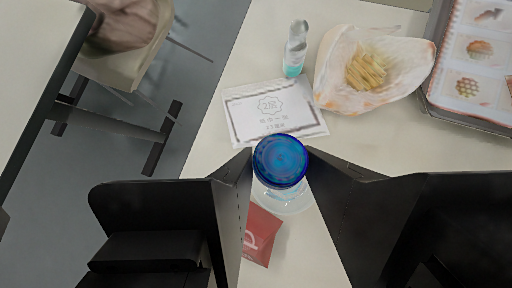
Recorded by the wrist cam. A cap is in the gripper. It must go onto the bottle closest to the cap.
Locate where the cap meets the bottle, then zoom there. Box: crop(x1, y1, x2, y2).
crop(220, 120, 330, 230)
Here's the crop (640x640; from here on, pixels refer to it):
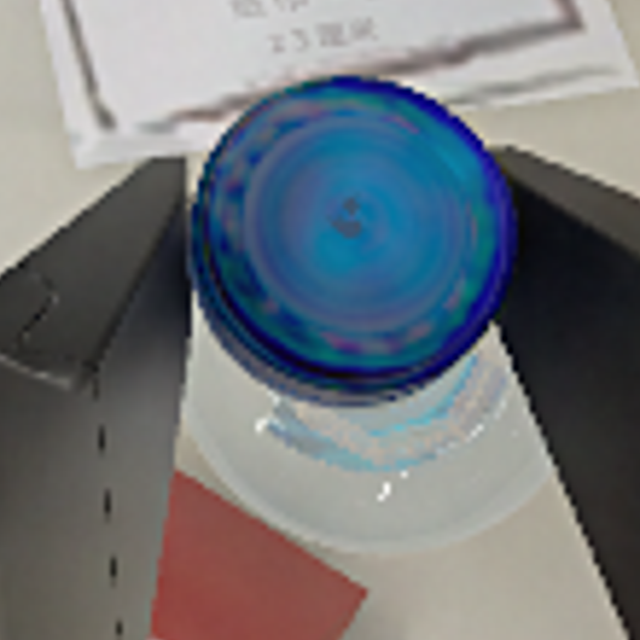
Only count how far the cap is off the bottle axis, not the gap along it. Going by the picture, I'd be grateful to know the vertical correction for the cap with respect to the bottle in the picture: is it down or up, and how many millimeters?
Down, 10 mm
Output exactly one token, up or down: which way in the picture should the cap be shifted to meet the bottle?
down
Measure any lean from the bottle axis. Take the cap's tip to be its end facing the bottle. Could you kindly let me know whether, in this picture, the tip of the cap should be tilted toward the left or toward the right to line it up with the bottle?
The tip should be tilted toward the right.
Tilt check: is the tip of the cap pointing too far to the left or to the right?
left
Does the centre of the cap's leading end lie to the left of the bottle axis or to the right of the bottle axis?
left
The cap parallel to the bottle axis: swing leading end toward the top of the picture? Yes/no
yes
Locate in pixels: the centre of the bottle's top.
(391, 347)
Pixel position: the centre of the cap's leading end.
(336, 257)
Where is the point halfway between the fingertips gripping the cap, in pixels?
(312, 196)
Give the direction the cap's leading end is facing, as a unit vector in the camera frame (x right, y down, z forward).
[0.01, 0.34, 0.94]
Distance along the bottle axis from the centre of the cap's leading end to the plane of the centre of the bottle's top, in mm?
Can't tell exactly from nearly end-on: probably 0 to 13 mm. A side view would settle it.
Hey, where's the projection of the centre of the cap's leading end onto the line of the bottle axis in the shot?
(397, 355)
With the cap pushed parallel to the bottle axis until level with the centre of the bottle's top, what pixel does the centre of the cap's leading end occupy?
(335, 258)
